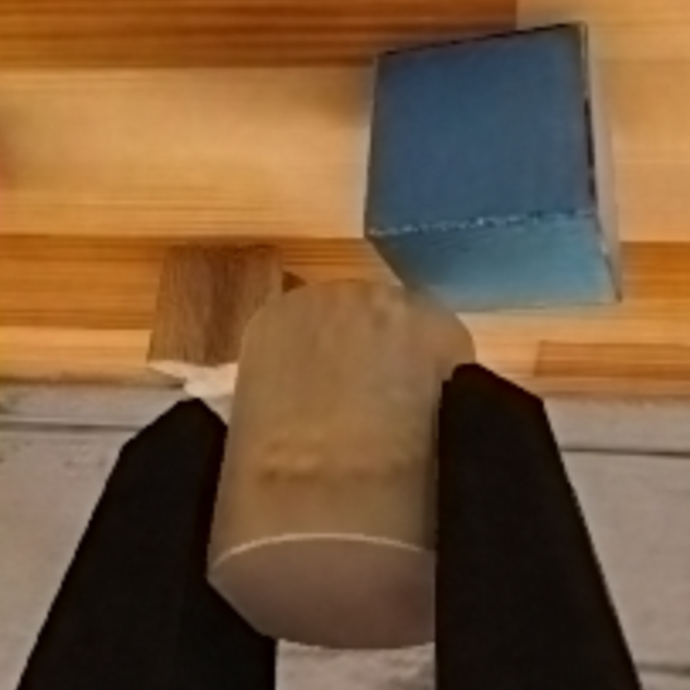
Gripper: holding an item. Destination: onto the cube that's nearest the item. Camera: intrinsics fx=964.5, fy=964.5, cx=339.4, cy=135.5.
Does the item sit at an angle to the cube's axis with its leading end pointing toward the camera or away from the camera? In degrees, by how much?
17° away
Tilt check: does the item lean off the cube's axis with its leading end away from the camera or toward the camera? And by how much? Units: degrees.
17° away
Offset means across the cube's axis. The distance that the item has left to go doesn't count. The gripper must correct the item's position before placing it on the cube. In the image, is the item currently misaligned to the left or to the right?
To the left
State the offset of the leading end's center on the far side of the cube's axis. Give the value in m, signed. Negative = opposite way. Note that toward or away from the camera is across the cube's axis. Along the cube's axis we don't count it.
-0.003
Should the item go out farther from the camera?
Yes
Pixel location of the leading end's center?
(358, 350)
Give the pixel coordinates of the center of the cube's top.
(500, 273)
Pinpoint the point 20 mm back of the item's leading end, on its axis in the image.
(349, 503)
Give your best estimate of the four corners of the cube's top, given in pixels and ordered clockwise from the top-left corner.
(357, 235), (599, 213), (627, 306), (424, 318)
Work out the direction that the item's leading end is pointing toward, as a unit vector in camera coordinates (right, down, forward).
[0.06, -0.68, 0.73]
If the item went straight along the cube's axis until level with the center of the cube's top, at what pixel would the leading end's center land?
(363, 259)
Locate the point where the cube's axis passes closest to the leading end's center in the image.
(501, 363)
